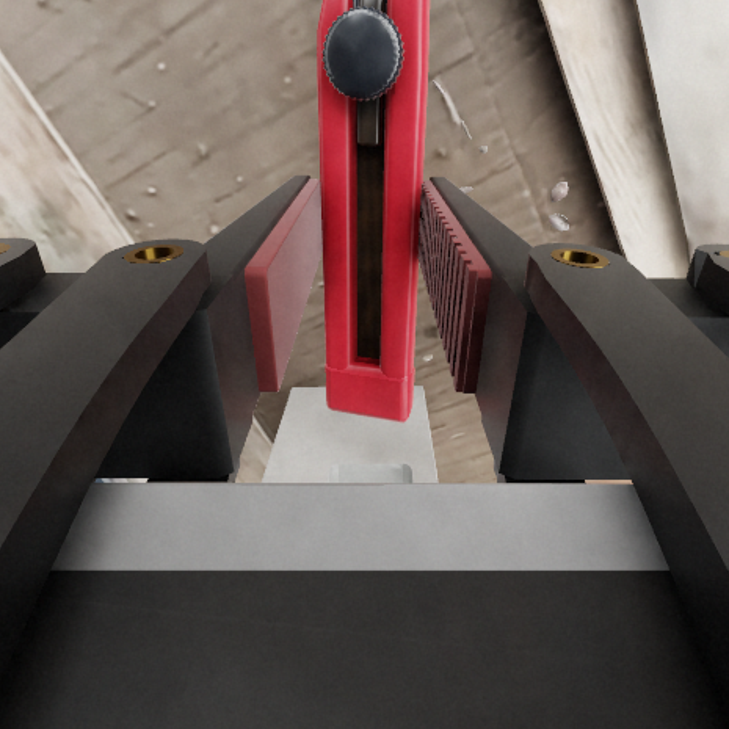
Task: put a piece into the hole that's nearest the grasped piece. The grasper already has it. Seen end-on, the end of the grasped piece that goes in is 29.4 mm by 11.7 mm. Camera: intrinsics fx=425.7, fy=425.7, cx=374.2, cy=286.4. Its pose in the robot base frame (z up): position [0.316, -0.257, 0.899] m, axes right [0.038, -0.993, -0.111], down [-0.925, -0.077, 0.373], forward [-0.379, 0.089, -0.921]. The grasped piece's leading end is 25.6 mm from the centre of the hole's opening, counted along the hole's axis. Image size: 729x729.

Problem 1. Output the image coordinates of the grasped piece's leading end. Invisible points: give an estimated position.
(369, 410)

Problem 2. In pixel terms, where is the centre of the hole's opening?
(370, 477)

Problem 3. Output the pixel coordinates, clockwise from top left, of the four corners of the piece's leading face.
(335, 395), (412, 408), (406, 427), (325, 412)

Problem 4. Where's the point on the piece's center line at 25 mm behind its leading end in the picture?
(369, 345)

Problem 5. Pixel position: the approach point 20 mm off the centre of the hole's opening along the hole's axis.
(368, 432)

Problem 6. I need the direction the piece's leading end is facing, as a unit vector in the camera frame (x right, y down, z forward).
[-0.01, 0.94, 0.34]

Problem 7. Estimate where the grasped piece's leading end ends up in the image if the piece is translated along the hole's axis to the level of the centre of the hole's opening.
(370, 466)

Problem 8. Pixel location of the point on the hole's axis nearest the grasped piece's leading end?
(368, 419)

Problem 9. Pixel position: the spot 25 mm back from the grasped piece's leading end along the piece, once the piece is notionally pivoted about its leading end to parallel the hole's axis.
(367, 347)

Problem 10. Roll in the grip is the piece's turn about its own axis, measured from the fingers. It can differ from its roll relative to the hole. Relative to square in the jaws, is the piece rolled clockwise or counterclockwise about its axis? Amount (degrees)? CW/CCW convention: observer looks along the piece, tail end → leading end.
16 degrees clockwise

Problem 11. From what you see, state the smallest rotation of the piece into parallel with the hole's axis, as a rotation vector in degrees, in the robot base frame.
[0, -2, 1]

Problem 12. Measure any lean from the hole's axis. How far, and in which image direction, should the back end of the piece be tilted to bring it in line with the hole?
2° to the left

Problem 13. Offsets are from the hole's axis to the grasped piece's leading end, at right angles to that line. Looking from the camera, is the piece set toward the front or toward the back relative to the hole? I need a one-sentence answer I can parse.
It is set toward the back.

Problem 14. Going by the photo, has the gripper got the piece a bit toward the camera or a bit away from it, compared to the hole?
A bit away from the camera, 4.8 mm.

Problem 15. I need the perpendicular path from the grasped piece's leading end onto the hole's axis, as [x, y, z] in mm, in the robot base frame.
[0.0, -0.3, 4.8]

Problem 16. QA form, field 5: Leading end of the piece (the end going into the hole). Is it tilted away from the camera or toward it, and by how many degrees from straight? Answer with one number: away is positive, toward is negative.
-2°

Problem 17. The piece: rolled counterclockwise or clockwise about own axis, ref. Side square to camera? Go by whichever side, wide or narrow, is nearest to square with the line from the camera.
clockwise

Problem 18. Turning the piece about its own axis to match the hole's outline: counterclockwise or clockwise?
counterclockwise
